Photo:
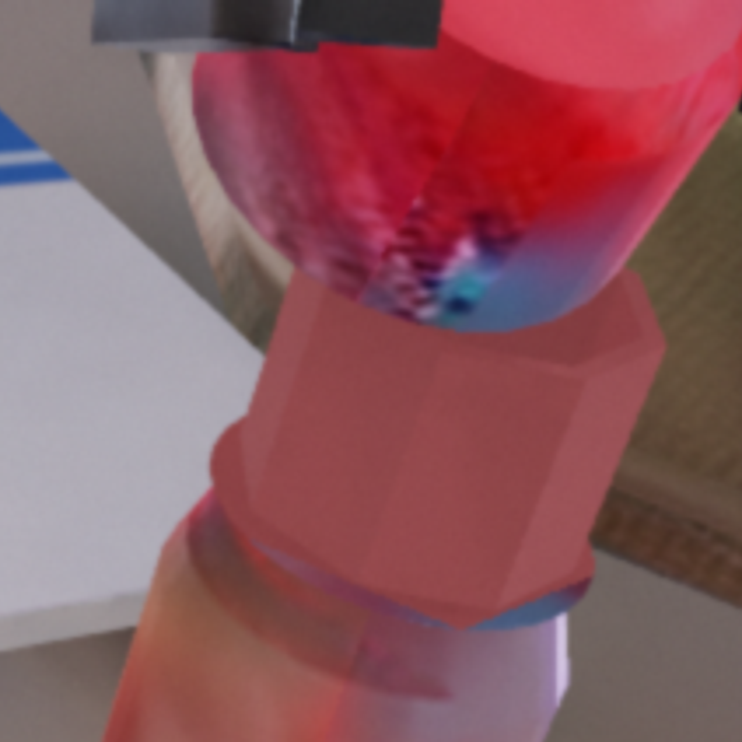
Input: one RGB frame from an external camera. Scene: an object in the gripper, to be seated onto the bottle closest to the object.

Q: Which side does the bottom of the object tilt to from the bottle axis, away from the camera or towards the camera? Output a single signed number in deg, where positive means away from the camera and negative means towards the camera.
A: 20

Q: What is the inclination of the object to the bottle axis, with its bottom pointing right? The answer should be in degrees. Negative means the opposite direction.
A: -9

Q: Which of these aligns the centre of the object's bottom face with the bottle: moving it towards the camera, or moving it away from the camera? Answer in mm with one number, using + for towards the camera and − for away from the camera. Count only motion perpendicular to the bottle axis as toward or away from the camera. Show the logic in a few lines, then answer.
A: Bottom at [415, 143], bottle at [487, 277]
Gap along the axis ≈ 8.5 mm
Pushed straight on, it lands at [374, 264]
Its miss has a component of 23.4 px towards the camera
Scale that way ≈ 6.95 px/mm
Offset = 23.4 / 6.95 = 3.4 mm
=> -3.4

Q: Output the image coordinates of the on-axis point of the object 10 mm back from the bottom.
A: [480, 31]

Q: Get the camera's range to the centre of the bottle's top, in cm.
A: 19.6 cm
